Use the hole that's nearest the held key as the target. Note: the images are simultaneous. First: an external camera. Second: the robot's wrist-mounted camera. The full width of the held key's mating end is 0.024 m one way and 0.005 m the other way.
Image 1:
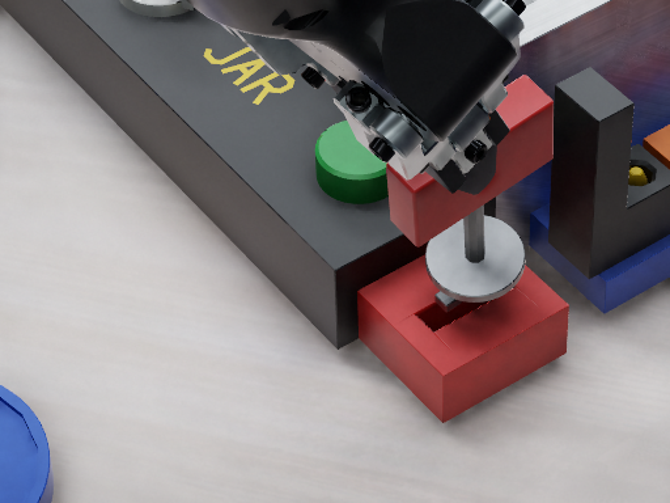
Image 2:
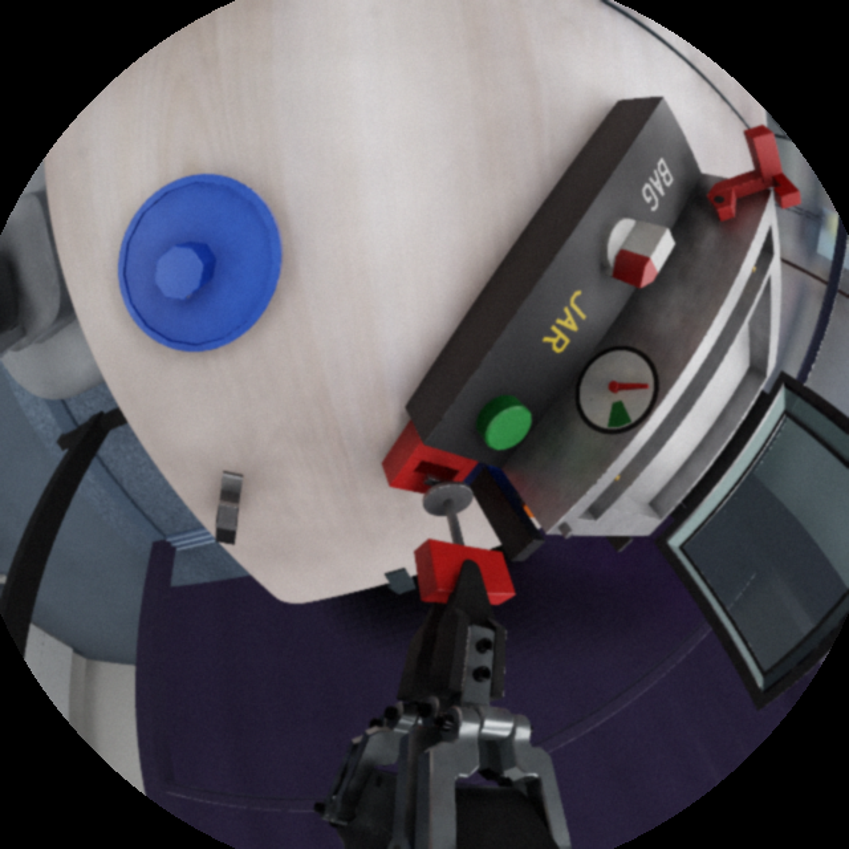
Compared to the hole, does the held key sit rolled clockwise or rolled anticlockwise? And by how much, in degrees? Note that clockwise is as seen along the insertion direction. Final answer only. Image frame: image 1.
1° anticlockwise
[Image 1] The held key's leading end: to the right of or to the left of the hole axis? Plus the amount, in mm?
3 mm right
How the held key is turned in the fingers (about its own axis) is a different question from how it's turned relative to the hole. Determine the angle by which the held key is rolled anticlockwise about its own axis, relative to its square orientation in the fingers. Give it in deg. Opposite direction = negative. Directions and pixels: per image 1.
-6
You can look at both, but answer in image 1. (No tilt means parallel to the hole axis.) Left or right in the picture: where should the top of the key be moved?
Right
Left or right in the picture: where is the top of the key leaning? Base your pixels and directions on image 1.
Left
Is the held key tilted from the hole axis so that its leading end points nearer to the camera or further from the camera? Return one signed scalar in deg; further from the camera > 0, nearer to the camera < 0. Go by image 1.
+10
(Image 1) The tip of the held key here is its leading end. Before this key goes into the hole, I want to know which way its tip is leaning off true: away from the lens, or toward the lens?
Away from the lens
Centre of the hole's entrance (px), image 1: (465, 300)
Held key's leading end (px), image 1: (476, 286)
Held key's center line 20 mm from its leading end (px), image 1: (474, 243)
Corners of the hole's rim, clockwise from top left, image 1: (416, 313), (496, 269), (514, 286), (433, 331)
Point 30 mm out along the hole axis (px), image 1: (466, 220)
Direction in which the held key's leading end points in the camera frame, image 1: [0.07, 0.57, 0.82]
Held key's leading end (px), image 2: (443, 479)
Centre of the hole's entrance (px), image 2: (437, 471)
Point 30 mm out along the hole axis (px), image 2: (459, 513)
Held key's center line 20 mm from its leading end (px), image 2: (450, 509)
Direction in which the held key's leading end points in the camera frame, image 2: [-0.14, -0.62, 0.77]
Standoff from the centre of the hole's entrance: 5 mm
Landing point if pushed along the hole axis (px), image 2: (440, 474)
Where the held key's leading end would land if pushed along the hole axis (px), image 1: (476, 299)
